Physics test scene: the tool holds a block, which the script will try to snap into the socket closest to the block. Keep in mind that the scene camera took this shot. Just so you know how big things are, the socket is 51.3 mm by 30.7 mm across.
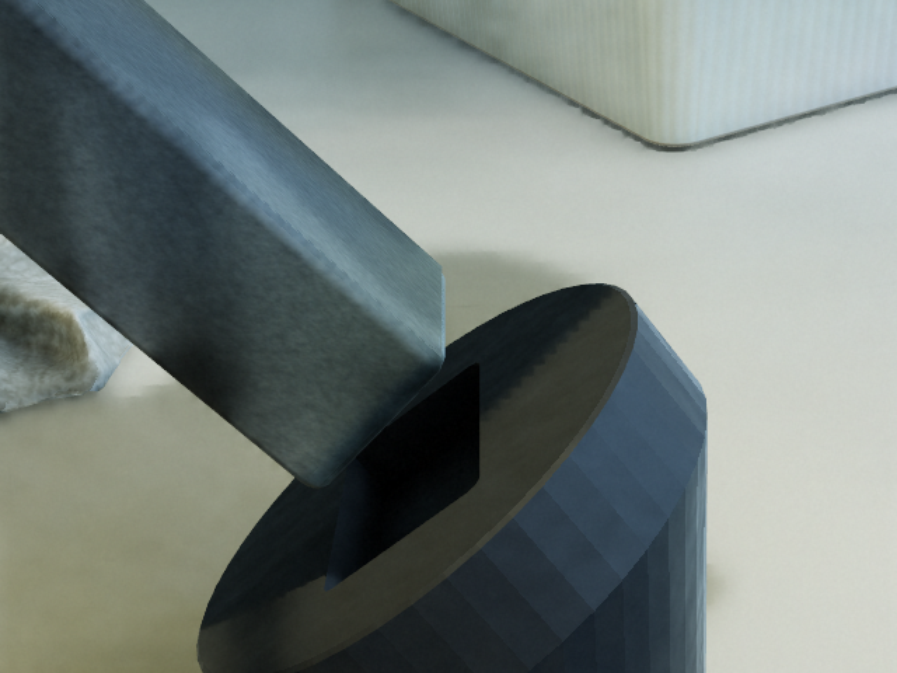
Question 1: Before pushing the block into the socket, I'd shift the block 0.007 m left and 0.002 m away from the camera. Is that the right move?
Not yet. Tilt the block's back end 8 deg right and 3 deg toward the camera, pivoting on its leading end. Then make that move, and guide it straight in.
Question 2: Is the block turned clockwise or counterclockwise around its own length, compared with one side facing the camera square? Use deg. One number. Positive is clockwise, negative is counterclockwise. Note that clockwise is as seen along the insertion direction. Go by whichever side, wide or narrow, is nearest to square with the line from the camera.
17
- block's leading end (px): (391, 380)
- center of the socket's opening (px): (407, 467)
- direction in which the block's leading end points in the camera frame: [0.73, 0.64, 0.22]
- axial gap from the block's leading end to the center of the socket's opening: 0.014 m
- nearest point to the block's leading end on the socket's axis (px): (354, 407)
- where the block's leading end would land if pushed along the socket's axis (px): (443, 440)
